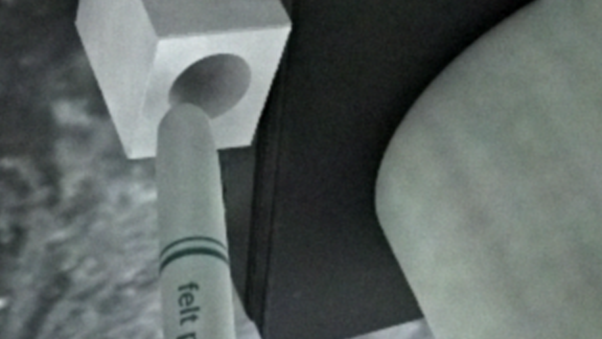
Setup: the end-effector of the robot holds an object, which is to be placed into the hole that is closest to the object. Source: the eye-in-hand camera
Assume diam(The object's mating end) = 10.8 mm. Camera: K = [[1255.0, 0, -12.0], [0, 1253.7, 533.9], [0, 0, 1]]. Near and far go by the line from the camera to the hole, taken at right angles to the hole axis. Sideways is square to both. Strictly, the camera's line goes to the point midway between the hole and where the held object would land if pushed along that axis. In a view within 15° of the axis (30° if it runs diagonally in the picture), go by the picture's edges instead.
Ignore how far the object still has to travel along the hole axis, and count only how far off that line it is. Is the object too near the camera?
Yes
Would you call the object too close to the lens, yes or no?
Yes
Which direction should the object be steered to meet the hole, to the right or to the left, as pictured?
It should be steered to the right.
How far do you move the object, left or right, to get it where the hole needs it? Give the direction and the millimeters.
6 mm right
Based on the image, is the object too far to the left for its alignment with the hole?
Yes
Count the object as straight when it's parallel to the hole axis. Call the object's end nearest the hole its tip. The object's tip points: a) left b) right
b
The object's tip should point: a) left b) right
a
